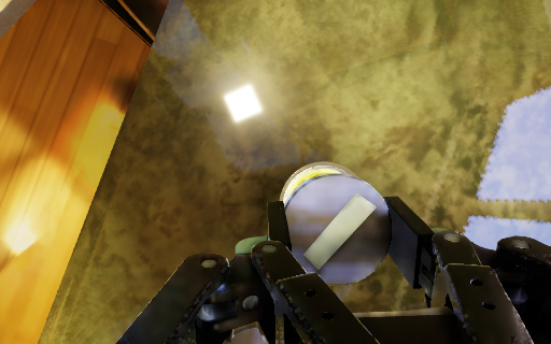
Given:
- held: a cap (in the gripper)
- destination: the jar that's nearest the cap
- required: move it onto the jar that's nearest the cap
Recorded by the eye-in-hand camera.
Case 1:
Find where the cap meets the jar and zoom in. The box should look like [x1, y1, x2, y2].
[260, 110, 460, 310]
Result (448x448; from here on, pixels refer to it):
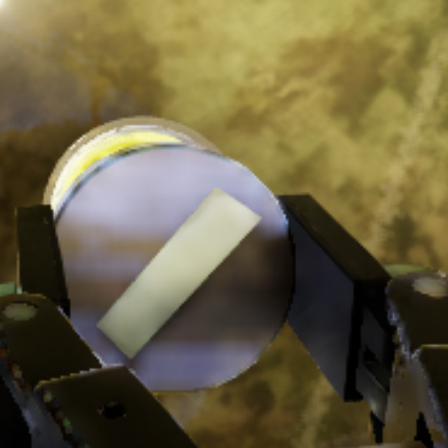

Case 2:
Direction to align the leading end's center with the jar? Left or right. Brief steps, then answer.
Leading end at (162, 259), jar at (147, 218)
Gap along the axis ≈ 3.9 mm
Pushed straight on, it lands at (160, 258)
Its miss has a component of 13.0 px right
Scale that way ≈ 5.14 px/mm
Offset = 13.0 / 5.14 = 2.5 mm
So: Left

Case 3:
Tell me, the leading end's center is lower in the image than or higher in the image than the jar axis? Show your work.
Leading end at (162, 259), jar at (147, 218)
Gap along the axis ≈ 3.9 mm
Pushed straight on, it lands at (160, 258)
Its miss has a component of 39.8 px down in the image
Scale that way ≈ 5.12 px/mm
Offset = 39.8 / 5.12 = 7.8 mm
So: Lower
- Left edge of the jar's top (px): (46, 218)
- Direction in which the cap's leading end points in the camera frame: [-0.01, 0.01, 1.00]
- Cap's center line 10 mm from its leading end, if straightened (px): (168, 263)
